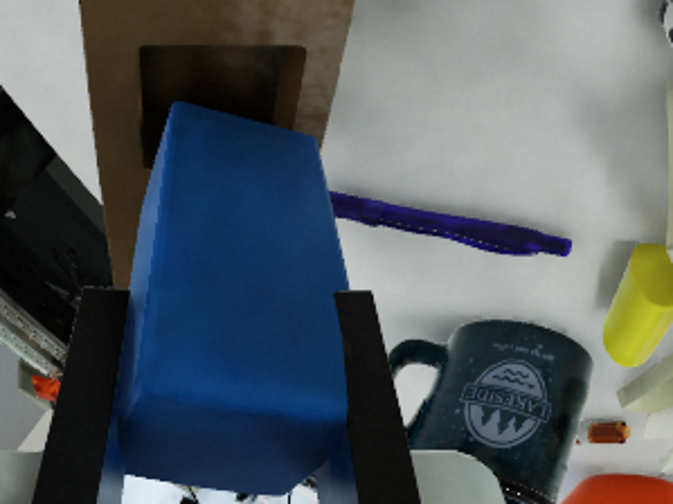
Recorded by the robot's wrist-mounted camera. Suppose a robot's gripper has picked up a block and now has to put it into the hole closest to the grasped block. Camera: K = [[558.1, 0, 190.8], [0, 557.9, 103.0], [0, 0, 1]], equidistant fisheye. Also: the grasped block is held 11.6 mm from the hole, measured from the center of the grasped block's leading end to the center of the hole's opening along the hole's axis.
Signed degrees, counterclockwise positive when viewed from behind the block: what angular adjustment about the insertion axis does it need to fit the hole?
+14.0
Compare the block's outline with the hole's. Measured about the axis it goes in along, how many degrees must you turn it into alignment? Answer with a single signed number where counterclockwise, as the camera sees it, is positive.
+14.0 degrees
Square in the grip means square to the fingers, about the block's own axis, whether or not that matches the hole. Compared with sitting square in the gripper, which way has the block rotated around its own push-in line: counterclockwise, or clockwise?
It has rotated clockwise, by 14.7 degrees.
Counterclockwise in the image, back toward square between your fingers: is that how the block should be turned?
Yes
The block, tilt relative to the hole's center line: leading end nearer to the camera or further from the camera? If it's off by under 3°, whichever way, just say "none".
Further
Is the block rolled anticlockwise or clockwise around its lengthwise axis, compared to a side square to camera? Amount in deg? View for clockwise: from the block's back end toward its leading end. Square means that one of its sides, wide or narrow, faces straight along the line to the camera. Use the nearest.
18.4° clockwise
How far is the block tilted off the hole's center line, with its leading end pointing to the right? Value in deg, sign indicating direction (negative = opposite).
4.2
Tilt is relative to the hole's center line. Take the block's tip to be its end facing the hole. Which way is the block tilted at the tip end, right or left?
Right
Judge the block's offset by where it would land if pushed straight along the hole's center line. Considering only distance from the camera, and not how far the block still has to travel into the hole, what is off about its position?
It is too far from the camera
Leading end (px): [225, 176]
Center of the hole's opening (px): [218, 112]
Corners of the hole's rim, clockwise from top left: [135, 45], [308, 44], [285, 167], [140, 170]
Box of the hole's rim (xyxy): [135, 44, 308, 170]
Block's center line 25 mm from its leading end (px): [226, 267]
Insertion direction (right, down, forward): [-0.06, -0.63, 0.77]
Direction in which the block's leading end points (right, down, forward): [0.04, -0.52, 0.85]
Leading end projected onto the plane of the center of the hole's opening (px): [219, 138]
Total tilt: 9.4°
